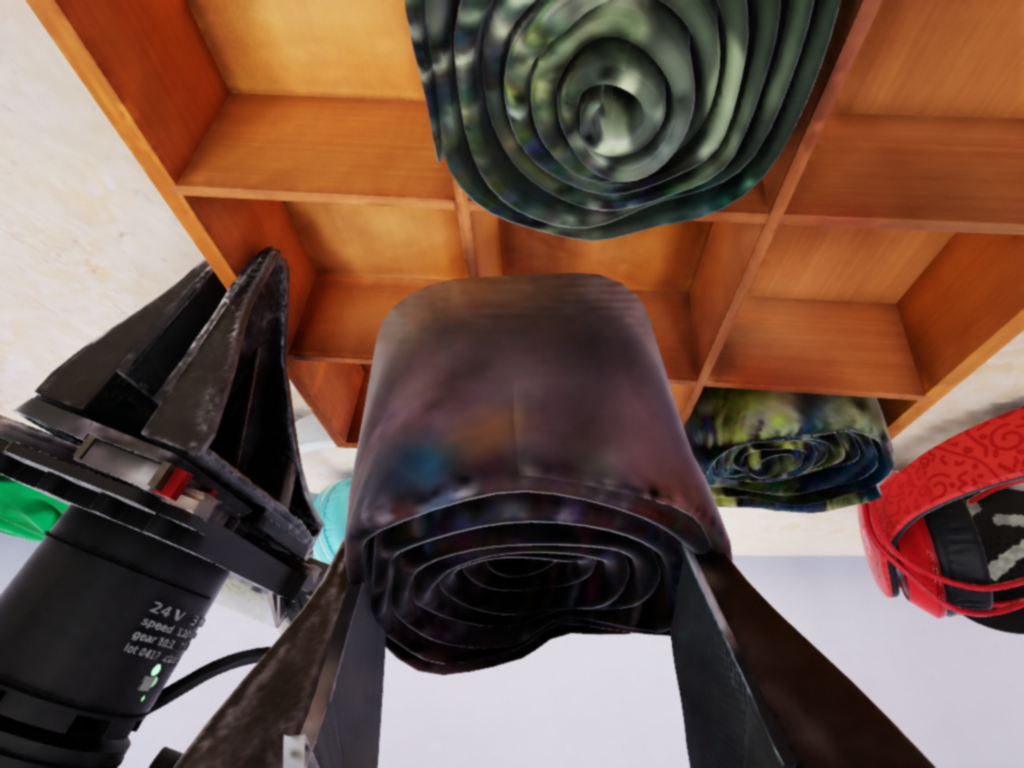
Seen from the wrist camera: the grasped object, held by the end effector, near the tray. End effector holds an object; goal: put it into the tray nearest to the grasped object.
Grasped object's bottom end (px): (515, 382)
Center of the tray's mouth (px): (601, 310)
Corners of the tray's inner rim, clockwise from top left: (469, 211), (768, 222), (697, 381), (490, 368)
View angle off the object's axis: 47°
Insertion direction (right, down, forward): [0.10, -0.85, 0.51]
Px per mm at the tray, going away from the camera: 1.9
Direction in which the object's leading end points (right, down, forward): [-0.04, -0.73, 0.69]
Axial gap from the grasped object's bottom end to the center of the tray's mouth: 30.5 mm
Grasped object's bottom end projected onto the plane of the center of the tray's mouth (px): (523, 305)
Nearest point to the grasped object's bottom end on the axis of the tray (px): (599, 388)
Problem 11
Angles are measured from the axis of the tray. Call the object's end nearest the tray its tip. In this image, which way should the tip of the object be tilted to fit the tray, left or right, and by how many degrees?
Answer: Right, 8 degrees
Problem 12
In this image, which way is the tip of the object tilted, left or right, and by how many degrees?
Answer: Left, 8 degrees
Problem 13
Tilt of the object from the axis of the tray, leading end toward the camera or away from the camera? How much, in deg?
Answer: 12° away
